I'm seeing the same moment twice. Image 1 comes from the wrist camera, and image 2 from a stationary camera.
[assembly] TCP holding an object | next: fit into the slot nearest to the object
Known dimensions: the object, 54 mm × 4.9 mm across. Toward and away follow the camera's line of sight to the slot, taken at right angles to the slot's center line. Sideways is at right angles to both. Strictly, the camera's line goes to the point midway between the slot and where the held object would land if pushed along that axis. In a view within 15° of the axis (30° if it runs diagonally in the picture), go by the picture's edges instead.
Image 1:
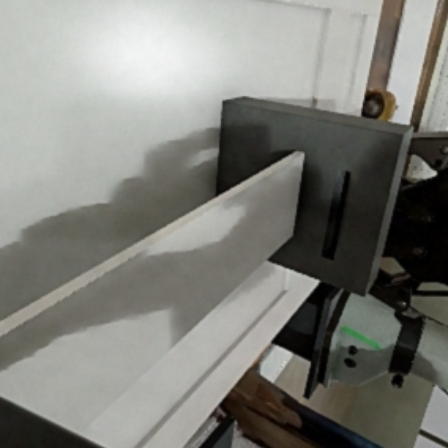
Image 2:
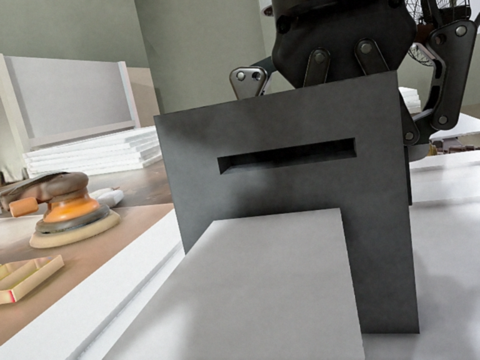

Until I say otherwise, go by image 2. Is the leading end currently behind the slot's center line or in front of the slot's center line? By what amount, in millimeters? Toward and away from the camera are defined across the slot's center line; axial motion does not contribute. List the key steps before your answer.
Image 2: leading end at [274, 219], slot at [283, 157]
Image 1: leading end at [294, 194], slot at [335, 216]
Let g be the gap along the axis, d the offset away from image 2's camera, and s the offset to the right in image 2
s ≈ 8.1 mm
In image 2 it looks 24.2 mm out along the axis: 0.23 g + 0.97 d - 0.12 s = 24.2
In image 1 it looks 7.7 mm out along the axis: 0.46 g - 0.04 d + 0.89 s = 7.7
Solving: g = 3.3 mm, d = 25.2 mm
Answer: 25.2 mm behind

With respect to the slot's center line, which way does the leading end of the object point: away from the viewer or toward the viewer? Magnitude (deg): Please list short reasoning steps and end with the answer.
Leading end at [274, 219]
50 mm back along its center line: [254, 279]
If it were straight, that would be at [249, 280]
The difference has a component of 3.3 px toward the viewer
At about 2.98 px/mm, that's 3.3 / 2.98 = 1.1 mm
Its rear end leans asin(1.1 / 50) = 1° that way, so its leading end points away from the viewer
Answer: 1 degree away
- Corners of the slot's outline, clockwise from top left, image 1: [337, 168], [351, 171], [333, 260], [321, 256]
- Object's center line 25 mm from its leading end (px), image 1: [276, 208]
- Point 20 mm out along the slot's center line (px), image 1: [323, 228]
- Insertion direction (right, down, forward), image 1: [0.54, -0.29, 0.79]
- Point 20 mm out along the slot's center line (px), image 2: [276, 167]
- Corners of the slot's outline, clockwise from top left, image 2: [216, 157], [354, 137], [357, 157], [220, 175]
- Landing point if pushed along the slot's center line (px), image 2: [275, 217]
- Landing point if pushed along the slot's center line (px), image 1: [297, 193]

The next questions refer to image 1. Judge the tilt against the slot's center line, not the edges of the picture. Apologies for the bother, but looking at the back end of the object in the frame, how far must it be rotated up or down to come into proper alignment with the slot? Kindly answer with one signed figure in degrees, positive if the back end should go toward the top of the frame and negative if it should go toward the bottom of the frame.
+2°
